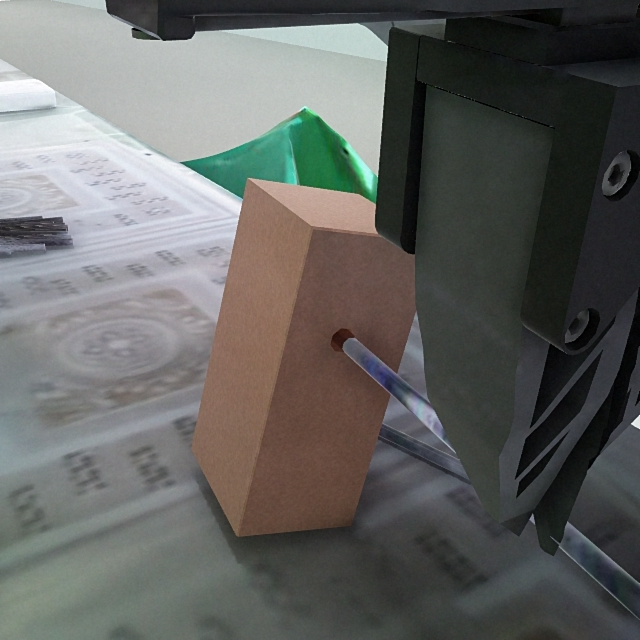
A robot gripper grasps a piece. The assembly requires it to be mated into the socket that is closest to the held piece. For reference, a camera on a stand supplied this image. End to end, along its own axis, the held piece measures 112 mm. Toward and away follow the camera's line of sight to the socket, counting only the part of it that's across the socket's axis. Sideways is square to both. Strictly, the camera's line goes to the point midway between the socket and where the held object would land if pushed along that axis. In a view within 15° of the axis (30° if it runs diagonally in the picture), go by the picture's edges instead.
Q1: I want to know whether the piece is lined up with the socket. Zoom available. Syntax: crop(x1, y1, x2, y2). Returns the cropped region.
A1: crop(290, 300, 420, 430)
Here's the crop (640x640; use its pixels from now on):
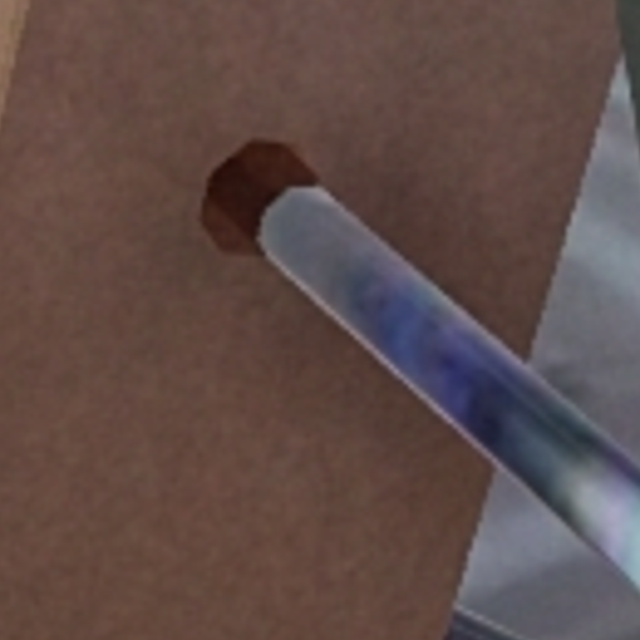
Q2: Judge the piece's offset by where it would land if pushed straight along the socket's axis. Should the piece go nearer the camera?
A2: Yes
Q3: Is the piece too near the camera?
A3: No
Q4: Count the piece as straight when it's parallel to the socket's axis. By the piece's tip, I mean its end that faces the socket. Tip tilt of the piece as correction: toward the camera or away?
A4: As correction, the tip should be tilted 5° away from the camera.
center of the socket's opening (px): [259, 197]
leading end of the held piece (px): [295, 223]
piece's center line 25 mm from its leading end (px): [563, 461]
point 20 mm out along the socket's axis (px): [438, 371]
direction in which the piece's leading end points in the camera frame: [-0.50, -0.44, 0.75]
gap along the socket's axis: 1.6 mm
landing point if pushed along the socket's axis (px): [281, 210]
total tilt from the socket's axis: 6°
